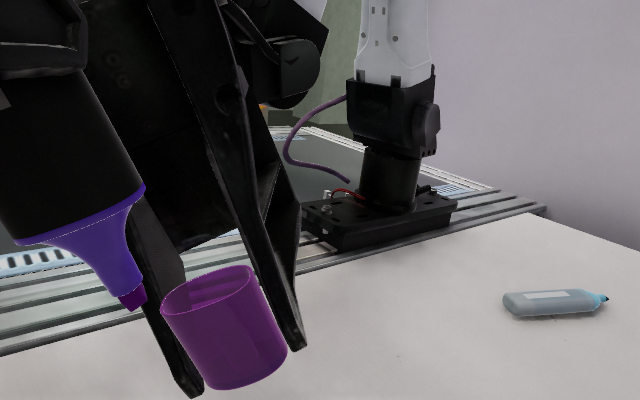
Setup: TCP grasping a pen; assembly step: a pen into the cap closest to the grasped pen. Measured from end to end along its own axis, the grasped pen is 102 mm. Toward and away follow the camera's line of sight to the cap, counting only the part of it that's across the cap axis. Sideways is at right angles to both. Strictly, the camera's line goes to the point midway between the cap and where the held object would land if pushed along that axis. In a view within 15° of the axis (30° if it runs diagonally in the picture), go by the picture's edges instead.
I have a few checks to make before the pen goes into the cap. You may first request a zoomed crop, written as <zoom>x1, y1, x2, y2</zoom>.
<zoom>10, 50, 360, 400</zoom>
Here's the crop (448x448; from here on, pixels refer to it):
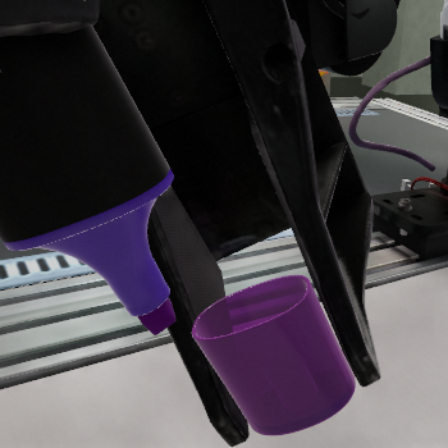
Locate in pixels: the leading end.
(166, 330)
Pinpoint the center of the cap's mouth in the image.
(250, 305)
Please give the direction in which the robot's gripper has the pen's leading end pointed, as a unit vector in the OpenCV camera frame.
[0.30, 0.85, 0.43]
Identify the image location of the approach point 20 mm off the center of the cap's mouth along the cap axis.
(208, 229)
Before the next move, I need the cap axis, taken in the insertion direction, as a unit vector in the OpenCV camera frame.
[0.31, 0.84, 0.44]
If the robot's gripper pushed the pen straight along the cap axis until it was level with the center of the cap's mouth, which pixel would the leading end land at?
(194, 373)
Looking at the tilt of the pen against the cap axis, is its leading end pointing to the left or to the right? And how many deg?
Left, 1°
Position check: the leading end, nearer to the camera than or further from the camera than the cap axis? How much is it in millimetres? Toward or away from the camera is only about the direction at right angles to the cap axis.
Nearer, 10.7 mm
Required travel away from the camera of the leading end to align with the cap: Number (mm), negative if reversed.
10.7
